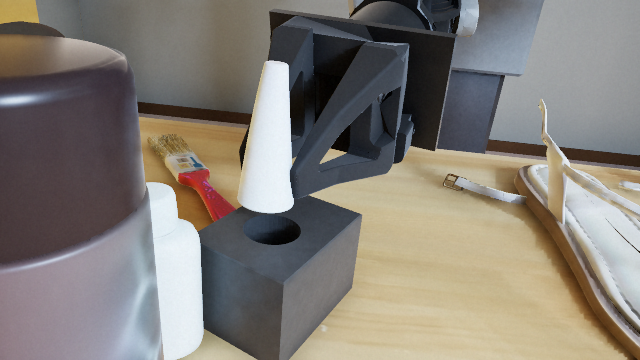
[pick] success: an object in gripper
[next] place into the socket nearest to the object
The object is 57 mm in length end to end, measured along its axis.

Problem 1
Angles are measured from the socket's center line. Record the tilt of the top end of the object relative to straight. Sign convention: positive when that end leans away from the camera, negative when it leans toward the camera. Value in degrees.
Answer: 4°
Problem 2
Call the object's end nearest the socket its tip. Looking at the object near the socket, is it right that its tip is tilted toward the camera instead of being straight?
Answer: Yes
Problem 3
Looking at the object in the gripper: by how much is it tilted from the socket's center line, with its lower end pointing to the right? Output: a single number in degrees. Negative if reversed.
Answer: -2
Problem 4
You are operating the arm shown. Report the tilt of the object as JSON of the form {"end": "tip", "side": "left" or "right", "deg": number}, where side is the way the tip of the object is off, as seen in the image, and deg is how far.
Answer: {"end": "tip", "side": "left", "deg": 2}
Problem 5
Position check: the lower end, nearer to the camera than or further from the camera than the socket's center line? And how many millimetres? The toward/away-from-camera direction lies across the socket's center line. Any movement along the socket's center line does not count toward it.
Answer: 5.2 mm further
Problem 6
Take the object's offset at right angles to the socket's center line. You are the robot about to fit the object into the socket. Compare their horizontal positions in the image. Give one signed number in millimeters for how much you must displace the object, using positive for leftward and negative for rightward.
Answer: -3.1 mm
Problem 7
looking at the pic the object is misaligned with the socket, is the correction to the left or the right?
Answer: to the right
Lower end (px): [265, 202]
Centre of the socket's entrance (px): [271, 229]
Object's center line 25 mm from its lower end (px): [270, 144]
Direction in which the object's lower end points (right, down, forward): [-0.12, 0.93, 0.36]
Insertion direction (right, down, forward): [-0.08, 0.90, 0.43]
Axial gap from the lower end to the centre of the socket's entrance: 9.8 mm
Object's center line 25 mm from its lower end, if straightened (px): [267, 145]
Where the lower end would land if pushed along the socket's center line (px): [264, 222]
